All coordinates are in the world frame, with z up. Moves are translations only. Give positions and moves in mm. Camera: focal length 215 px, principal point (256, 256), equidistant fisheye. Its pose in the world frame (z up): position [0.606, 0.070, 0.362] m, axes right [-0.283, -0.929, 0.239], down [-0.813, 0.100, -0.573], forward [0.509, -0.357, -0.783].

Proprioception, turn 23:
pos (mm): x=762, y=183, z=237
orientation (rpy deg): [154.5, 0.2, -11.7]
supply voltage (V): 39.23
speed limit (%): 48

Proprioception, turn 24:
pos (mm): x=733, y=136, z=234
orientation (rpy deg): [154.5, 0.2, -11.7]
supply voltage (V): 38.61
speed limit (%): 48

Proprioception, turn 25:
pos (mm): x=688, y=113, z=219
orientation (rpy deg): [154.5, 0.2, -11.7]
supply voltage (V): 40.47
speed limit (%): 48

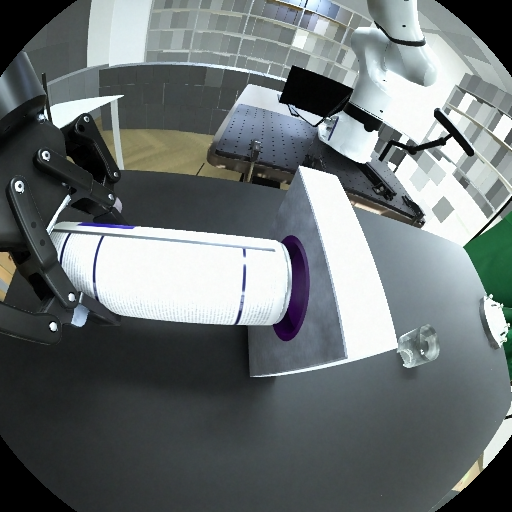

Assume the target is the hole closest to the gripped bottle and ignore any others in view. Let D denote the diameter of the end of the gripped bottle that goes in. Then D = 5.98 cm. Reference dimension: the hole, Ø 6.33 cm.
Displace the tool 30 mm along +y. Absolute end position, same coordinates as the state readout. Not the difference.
x=688, y=143, z=219
